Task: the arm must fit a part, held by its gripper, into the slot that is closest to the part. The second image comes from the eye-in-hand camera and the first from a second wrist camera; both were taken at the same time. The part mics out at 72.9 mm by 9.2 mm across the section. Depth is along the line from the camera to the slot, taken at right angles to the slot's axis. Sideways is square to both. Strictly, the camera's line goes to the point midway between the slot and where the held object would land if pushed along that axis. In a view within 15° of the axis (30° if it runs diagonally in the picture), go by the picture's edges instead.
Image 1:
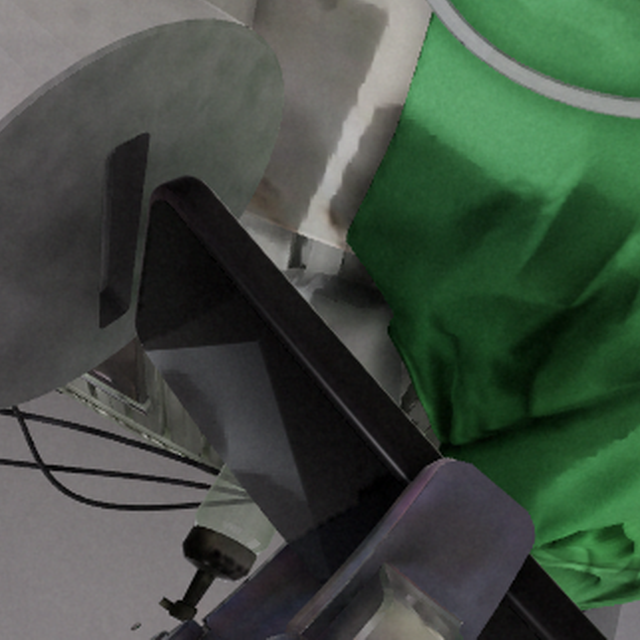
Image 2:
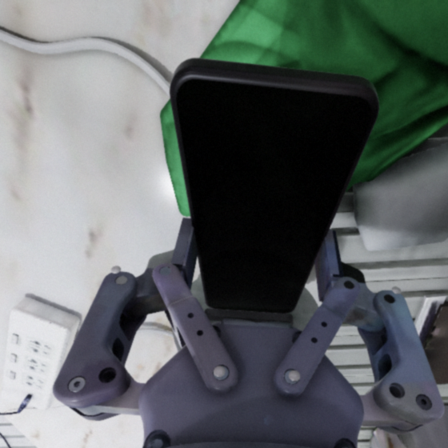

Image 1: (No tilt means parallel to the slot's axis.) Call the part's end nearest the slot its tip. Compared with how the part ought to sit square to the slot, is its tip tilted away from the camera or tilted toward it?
Away from the camera

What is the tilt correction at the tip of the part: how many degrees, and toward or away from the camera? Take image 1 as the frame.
4° toward the camera

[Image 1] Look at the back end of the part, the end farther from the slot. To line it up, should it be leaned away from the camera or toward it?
Away

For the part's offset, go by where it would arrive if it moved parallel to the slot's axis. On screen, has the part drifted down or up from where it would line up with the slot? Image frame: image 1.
Up

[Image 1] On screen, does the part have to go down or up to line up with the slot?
Down

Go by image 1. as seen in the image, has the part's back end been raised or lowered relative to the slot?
it's been lowered.

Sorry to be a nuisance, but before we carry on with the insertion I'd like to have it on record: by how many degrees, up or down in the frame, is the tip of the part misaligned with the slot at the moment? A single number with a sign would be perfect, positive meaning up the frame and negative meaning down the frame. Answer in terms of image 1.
+9°

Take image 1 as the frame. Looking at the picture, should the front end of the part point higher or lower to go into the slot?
lower

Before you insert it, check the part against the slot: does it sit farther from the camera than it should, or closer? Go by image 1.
Farther

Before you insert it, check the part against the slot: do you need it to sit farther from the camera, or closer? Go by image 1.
Closer
